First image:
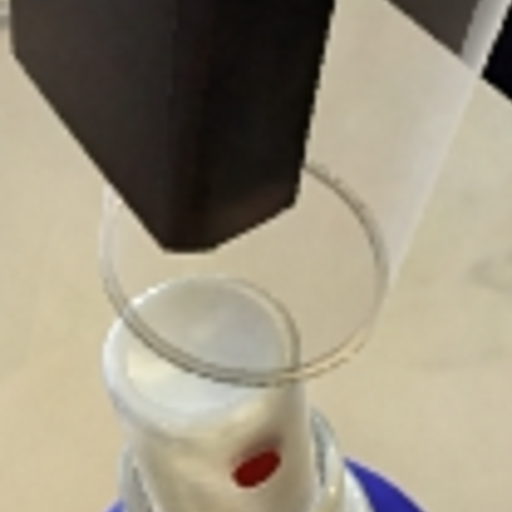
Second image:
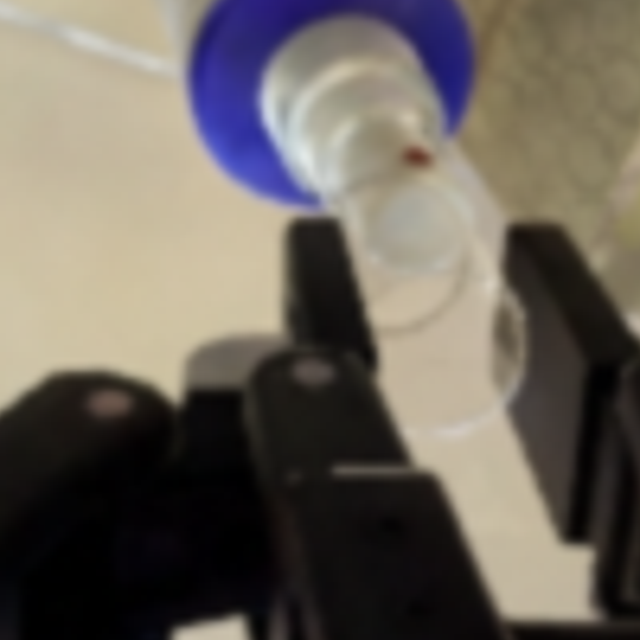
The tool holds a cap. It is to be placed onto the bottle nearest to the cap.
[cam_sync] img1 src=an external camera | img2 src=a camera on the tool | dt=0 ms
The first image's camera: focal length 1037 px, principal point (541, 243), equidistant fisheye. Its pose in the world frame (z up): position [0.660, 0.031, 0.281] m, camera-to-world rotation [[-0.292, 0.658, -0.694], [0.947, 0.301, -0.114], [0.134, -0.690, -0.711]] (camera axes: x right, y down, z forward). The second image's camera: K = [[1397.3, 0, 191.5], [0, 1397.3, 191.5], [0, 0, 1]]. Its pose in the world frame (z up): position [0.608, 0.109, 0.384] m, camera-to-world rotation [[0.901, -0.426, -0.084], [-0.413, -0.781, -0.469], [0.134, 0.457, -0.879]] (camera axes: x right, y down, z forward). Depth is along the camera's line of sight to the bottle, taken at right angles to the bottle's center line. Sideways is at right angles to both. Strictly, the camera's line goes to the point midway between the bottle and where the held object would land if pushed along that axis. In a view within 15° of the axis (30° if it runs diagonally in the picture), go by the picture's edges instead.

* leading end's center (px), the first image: (245, 256)
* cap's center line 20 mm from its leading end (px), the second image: (412, 303)
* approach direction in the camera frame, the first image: [-0.13, 0.69, 0.71]
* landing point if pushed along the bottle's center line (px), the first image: (250, 298)
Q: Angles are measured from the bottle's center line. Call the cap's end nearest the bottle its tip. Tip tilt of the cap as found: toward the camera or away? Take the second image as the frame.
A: As found, the tip is tilted 14° away from the camera.
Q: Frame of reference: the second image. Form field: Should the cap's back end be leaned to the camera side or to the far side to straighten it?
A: The back end should be leaned 14° to the far side.
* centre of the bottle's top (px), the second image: (420, 228)
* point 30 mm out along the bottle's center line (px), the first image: (151, 21)
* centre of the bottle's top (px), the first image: (199, 345)
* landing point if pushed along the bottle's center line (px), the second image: (378, 238)
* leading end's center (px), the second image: (387, 256)
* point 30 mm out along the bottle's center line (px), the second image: (488, 346)
